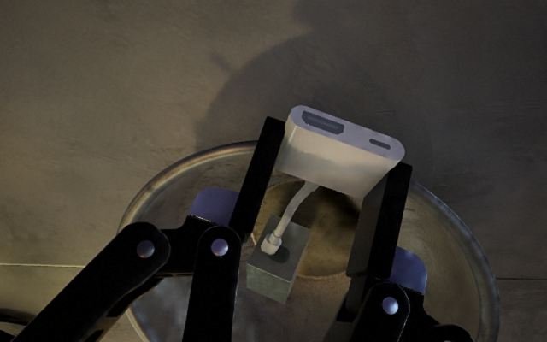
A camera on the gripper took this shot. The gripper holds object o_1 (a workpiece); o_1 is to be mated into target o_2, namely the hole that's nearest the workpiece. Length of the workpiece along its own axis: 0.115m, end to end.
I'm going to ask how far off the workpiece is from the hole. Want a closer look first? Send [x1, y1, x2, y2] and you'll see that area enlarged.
[220, 190, 320, 290]
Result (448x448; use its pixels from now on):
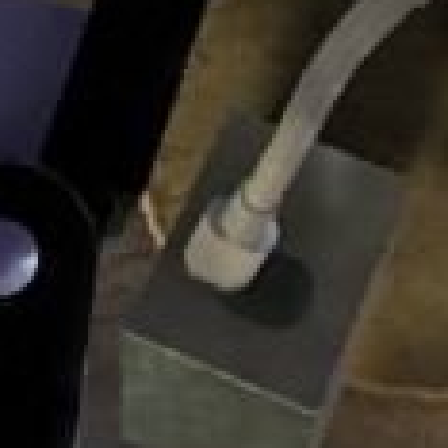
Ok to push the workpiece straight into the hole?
Not yet. Swing the workpiece's rear end 10.8° left and 3.4° away from the camera, pivoting on its leading end. Shift the workpiece 6.9 mm right. Then guide it straight in.
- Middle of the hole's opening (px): [262, 285]
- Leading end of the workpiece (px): [206, 280]
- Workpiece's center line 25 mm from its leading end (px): [254, 209]
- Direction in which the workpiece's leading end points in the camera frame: [-0.23, 0.49, 0.84]
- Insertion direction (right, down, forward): [-0.05, 0.57, 0.82]
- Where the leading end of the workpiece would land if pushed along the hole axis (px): [206, 286]
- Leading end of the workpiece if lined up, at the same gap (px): [263, 279]
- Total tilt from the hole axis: 11.3°
